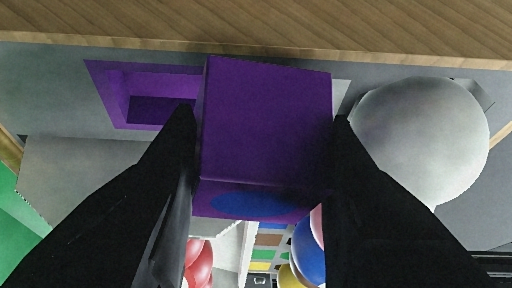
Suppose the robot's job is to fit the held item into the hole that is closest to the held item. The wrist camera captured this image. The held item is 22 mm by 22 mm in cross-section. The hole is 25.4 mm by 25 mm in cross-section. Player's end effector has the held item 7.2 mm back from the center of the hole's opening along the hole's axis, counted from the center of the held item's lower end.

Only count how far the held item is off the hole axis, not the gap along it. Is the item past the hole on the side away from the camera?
No
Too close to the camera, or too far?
Too close.
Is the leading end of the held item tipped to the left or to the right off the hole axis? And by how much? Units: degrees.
0°
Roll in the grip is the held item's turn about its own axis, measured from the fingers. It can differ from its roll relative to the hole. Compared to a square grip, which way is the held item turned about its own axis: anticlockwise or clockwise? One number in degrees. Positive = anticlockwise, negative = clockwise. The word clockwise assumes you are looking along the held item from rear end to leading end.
-10
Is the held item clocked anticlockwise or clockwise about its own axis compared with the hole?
clockwise
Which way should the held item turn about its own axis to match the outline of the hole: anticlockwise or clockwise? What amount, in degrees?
anticlockwise, 8°
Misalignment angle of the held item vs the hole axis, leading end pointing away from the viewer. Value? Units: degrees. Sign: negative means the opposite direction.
0
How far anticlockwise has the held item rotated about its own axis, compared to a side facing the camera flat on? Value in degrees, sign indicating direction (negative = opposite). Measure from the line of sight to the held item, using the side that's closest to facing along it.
-12
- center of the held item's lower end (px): (257, 92)
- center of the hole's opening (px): (172, 102)
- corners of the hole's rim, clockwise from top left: (104, 69), (229, 77), (226, 129), (124, 122)
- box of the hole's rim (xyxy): [104, 69, 229, 129]
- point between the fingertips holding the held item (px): (253, 157)
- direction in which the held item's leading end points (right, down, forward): [0.03, -0.91, 0.40]
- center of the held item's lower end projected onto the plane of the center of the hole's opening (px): (258, 60)
